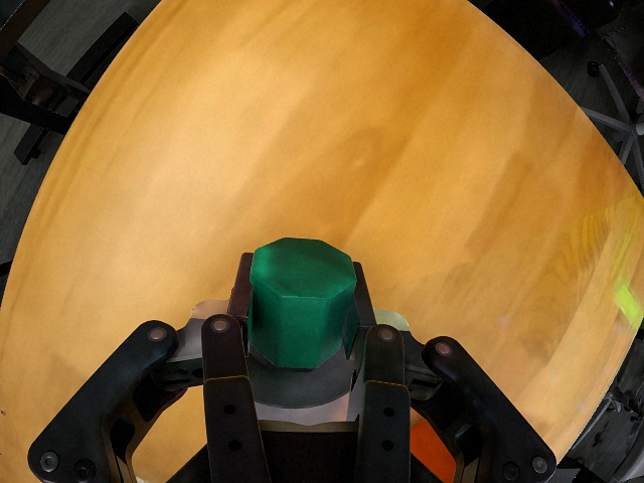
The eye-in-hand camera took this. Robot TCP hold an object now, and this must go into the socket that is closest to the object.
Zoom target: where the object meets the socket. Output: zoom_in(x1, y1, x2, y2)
zoom_in(200, 200, 420, 420)
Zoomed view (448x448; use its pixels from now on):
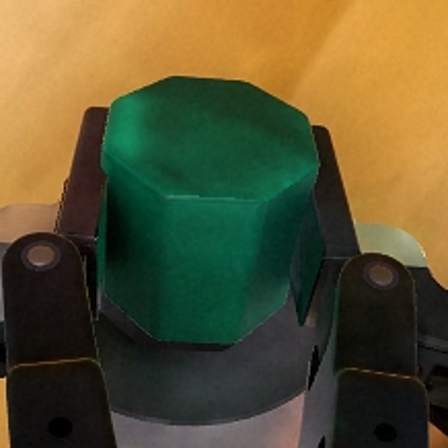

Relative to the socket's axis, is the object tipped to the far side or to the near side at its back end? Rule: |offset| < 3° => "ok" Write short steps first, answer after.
If it were straight, the object would be seen about 44° from end-on
It's seen about 43° from end-on
Its back end leans 44 - 43 = 1° to the near side, so its leading end points to the far side
Answer: ok

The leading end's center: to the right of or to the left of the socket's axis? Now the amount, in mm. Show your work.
Leading end at [194, 274], socket at [183, 280]
Gap along the axis ≈ 4.1 mm
Pushed straight in, it lands at [193, 287]
Its miss has a component of 10.3 px right
Scale that way ≈ 4.63 px/mm
Offset = 10.3 / 4.63 = 2.2 mm
Answer: Right, 2.2 mm

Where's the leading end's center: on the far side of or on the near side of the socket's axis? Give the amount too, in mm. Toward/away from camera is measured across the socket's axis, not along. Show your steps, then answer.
Leading end at [194, 274], socket at [183, 280]
Gap along the axis ≈ 4.1 mm
Pushed straight in, it lands at [193, 287]
Its miss has a component of 5.6 px to the near side
Scale that way ≈ 3.33 px/mm
Offset = 5.6 / 3.33 = 1.7 mm
Answer: Near side, 1.7 mm
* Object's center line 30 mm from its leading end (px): [207, 163]
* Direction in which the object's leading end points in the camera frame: [-0.13, 0.85, 0.50]
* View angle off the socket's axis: 43°
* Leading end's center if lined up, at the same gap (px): [184, 267]
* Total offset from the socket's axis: 2.8 mm
